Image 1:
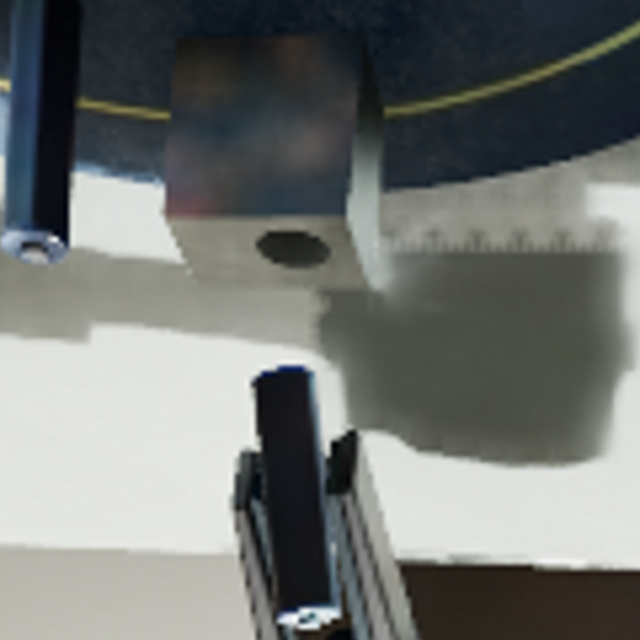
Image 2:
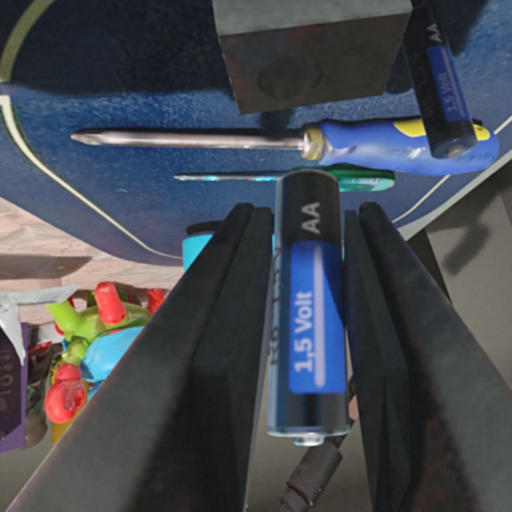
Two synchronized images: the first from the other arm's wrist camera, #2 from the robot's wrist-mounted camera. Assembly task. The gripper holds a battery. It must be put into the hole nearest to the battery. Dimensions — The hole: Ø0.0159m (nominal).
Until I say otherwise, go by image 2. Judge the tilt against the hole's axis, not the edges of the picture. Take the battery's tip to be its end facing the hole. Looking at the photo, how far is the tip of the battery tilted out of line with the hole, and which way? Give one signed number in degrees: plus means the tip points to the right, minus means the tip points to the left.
9°
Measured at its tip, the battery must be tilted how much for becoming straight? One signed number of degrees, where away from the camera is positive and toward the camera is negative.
-10°
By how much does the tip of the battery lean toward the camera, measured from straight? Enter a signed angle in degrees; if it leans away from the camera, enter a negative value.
-10°
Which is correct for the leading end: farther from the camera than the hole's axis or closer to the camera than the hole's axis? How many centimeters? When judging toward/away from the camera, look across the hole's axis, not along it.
farther, 0.15 cm
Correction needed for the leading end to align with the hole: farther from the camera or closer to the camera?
closer
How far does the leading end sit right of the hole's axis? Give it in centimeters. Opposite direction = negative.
-0.06
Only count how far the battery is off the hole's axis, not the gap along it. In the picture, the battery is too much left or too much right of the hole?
Too much left
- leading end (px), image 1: [283, 374]
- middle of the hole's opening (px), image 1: [293, 249]
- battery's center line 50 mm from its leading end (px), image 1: [309, 623]
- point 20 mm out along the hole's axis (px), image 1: [285, 346]
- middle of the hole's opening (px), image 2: [290, 79]
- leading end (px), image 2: [307, 184]
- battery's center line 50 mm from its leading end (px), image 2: [308, 441]
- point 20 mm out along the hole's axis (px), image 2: [305, 154]
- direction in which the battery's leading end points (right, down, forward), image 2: [-0.01, -0.90, 0.43]
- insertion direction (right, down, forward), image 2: [-0.18, -0.94, 0.28]
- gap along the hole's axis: 2.65 cm
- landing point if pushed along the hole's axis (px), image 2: [288, 83]
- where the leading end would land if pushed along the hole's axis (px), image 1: [294, 245]
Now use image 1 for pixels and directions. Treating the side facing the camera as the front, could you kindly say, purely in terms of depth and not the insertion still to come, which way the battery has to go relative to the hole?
Toward the back
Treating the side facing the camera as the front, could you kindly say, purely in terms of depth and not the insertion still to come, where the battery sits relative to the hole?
In front of it
